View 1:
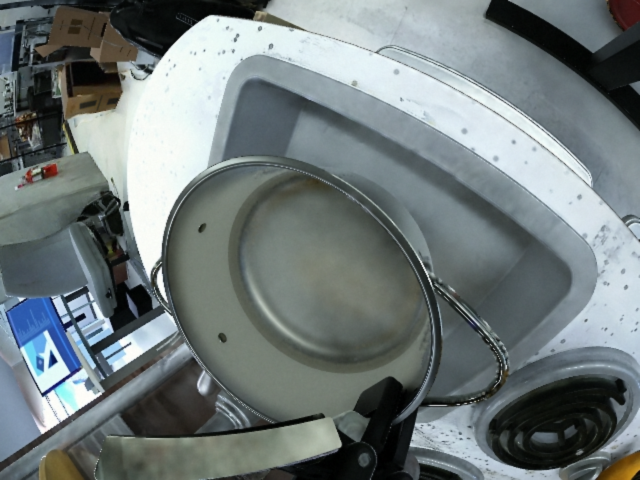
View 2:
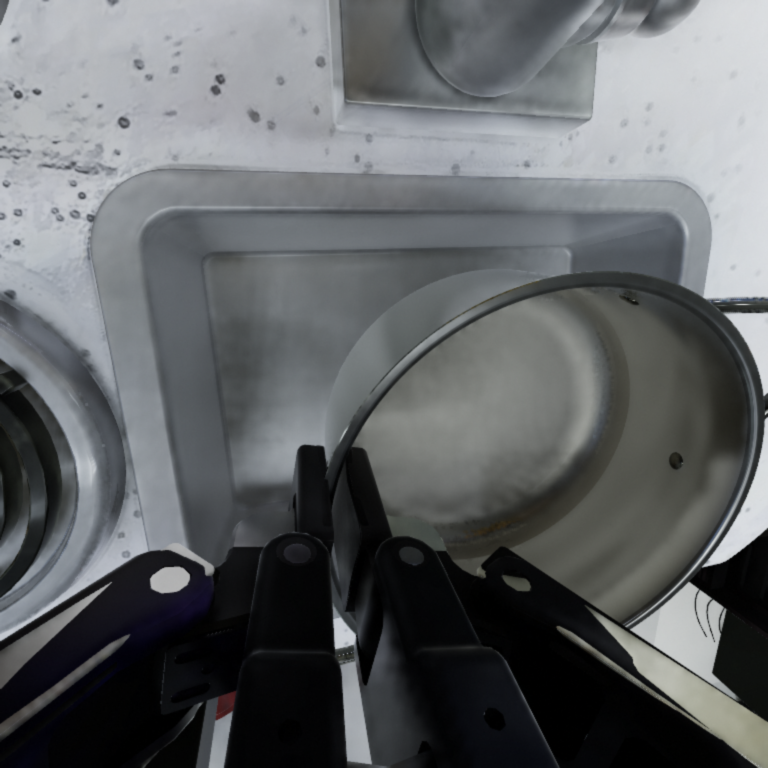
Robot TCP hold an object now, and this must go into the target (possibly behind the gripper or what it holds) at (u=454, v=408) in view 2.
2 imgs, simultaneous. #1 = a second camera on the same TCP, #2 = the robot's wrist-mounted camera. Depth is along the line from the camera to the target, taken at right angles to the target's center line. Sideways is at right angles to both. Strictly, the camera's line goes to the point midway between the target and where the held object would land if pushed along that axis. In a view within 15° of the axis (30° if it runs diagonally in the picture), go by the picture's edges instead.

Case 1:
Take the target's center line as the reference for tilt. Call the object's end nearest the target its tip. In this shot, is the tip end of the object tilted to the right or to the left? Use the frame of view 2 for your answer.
It's tilted to the right.

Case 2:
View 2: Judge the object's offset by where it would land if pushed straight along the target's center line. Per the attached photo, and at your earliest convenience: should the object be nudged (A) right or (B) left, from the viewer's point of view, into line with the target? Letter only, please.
B

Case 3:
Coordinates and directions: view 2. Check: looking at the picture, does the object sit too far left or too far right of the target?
Too far right

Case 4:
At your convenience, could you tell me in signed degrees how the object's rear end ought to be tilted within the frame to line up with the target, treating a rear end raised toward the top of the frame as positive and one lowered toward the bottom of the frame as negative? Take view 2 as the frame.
+8°

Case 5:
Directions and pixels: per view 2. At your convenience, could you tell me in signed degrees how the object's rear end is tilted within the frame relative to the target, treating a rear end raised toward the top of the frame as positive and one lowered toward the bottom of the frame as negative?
-8°

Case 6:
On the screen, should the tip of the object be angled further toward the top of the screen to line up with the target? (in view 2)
No
